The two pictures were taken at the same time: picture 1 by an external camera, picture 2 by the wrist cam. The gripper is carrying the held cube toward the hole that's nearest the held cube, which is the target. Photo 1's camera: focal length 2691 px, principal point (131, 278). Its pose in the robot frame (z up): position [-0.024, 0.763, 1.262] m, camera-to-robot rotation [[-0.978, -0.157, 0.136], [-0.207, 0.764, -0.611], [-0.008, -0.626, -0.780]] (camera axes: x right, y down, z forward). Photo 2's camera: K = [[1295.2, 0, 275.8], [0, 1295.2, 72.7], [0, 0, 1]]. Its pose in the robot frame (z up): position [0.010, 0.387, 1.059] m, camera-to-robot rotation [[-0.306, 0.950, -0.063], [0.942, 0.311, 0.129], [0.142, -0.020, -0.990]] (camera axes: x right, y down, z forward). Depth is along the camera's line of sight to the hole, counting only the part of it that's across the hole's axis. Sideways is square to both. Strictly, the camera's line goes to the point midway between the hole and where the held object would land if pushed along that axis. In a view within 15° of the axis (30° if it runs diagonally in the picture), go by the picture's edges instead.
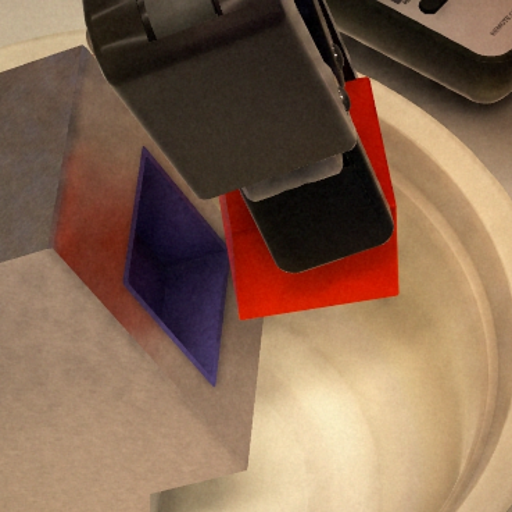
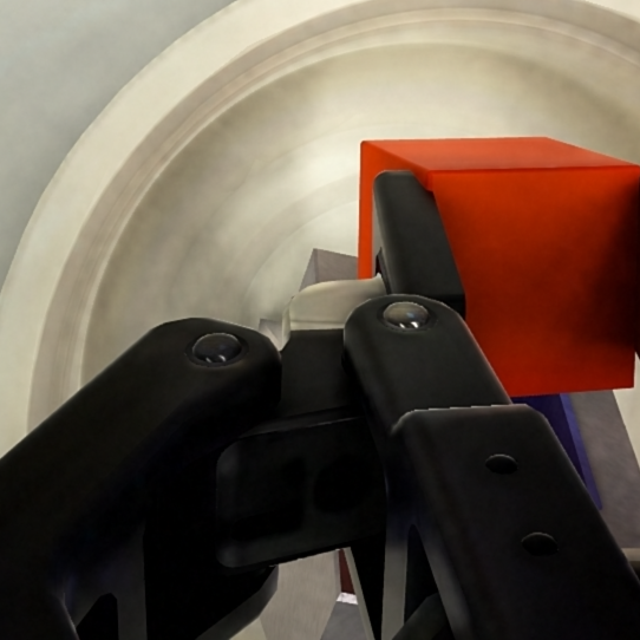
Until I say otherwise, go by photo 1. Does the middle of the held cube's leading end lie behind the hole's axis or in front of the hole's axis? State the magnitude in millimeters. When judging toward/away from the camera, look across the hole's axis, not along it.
In front, 2.4 mm

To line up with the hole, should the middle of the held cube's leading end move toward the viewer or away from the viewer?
Away

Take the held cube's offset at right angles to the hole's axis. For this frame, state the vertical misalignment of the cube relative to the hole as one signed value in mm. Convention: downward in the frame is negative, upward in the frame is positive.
+7.3 mm

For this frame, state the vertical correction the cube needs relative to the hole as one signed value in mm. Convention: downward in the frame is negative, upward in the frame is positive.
-7.3 mm

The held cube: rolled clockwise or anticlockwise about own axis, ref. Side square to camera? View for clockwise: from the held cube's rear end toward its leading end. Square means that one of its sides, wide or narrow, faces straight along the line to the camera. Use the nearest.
Clockwise

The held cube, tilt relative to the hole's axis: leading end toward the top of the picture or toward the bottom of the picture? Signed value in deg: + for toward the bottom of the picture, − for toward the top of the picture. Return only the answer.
-8

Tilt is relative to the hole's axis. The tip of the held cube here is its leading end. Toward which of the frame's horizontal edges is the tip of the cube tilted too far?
Toward the top edge

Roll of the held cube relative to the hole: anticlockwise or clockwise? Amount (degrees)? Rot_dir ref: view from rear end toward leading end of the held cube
Anticlockwise, 9 degrees

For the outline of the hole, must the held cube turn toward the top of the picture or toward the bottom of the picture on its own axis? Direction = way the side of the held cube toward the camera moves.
Up

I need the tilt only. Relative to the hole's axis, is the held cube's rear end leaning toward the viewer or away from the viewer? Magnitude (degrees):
Away, 27 degrees
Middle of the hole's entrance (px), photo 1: (179, 266)
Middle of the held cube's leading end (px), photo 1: (224, 212)
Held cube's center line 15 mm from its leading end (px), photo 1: (305, 200)
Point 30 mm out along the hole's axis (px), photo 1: (321, 225)
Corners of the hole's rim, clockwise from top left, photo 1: (146, 155), (226, 252), (211, 378), (127, 282)
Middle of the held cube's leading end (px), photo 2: (487, 363)
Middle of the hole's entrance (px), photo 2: (472, 403)
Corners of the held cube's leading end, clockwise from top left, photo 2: (354, 341), (540, 330), (636, 388), (422, 404)
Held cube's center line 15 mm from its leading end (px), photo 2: (488, 256)
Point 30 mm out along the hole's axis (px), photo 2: (543, 243)
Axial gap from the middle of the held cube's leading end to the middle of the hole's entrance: 13.2 mm
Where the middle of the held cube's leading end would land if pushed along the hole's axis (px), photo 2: (456, 433)
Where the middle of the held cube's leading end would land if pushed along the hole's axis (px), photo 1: (162, 230)

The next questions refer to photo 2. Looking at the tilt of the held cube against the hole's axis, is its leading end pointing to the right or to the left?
Right

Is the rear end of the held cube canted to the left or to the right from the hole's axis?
Left

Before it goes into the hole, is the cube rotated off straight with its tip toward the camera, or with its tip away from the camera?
It's rotated with its tip toward the camera.
